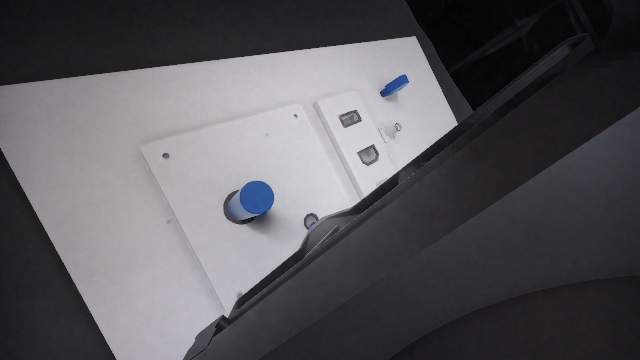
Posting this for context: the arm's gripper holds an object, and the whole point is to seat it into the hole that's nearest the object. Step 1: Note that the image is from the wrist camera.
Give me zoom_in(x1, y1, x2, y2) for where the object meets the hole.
zoom_in(260, 180, 360, 280)
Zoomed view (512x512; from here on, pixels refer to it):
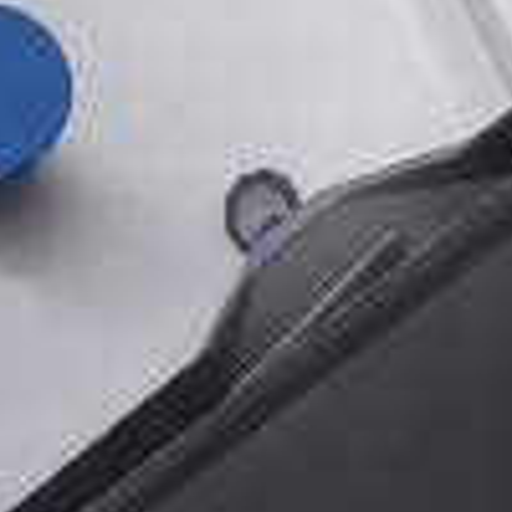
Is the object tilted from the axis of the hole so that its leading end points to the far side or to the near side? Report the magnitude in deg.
Can't tell exactly from this view: probably between 5° to the far side and 50° to the far side. A closer look or another angle would help.
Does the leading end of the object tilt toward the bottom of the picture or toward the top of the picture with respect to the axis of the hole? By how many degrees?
Hard to tell from this view: probably between 50° up and 5° up. A closer look or another angle would help.
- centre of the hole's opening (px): (264, 215)
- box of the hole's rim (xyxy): [236, 183, 292, 247]
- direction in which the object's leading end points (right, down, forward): [-0.32, 0.03, 0.95]
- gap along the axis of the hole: 5.1 mm
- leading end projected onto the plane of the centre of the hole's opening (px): (262, 245)
